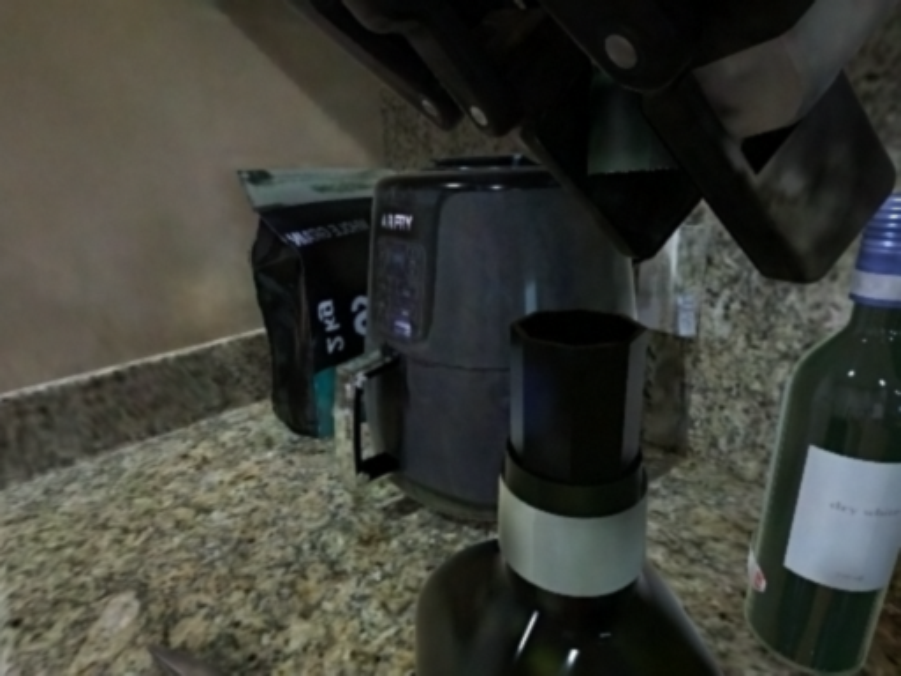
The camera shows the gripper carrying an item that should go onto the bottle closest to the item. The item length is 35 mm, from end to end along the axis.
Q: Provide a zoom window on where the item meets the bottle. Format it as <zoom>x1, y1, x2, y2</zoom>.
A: <zoom>351, 0, 901, 550</zoom>
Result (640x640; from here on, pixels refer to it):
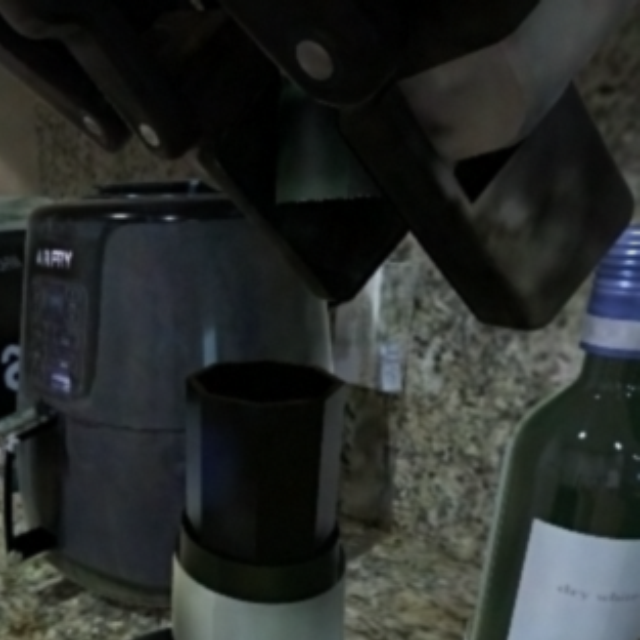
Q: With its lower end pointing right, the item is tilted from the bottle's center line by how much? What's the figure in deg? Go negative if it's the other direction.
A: 1.0
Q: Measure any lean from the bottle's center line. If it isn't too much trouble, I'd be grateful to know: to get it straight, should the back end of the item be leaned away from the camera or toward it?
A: Toward
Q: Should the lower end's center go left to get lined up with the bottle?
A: Yes
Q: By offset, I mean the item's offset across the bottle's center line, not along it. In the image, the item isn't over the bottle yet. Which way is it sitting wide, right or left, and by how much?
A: Right, 16 mm
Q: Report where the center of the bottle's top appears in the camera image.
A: (263, 379)
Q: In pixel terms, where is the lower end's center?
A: (385, 198)
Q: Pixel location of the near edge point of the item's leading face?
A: (396, 194)
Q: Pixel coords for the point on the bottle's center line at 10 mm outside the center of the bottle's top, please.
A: (265, 319)
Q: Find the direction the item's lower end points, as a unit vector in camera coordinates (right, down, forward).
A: [0.04, 0.96, 0.27]
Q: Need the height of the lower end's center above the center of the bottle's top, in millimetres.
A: 27
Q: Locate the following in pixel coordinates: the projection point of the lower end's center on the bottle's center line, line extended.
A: (270, 203)
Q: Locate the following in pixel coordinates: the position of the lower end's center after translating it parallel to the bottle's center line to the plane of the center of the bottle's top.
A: (367, 378)
